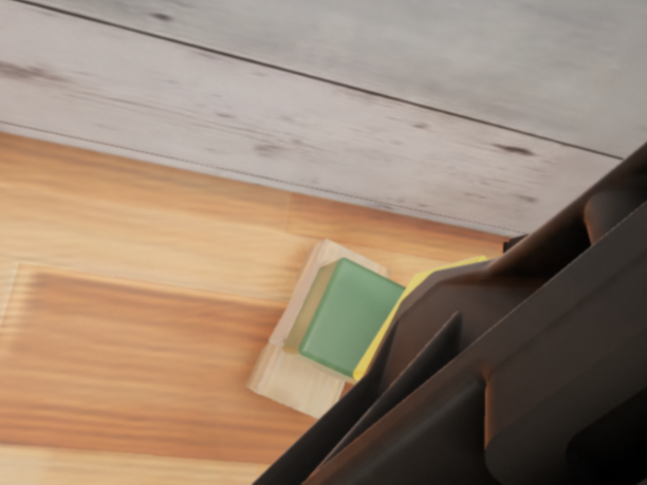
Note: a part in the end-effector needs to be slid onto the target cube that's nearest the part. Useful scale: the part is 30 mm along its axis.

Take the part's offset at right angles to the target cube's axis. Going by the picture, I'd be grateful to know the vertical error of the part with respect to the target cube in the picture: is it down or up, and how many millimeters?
Down, 8 mm
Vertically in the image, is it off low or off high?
Low
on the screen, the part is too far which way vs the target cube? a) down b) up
a
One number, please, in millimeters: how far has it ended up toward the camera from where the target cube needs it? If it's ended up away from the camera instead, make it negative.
-6 mm
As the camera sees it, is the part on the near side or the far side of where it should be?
the far side
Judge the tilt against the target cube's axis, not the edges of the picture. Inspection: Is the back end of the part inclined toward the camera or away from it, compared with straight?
The back end is inclined 5.6° away from the camera.
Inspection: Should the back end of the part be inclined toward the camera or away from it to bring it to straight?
The back end should be inclined 5.6° toward the camera.
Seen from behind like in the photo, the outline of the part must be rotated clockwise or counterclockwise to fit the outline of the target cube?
counterclockwise
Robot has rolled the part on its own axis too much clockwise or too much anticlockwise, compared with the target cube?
clockwise
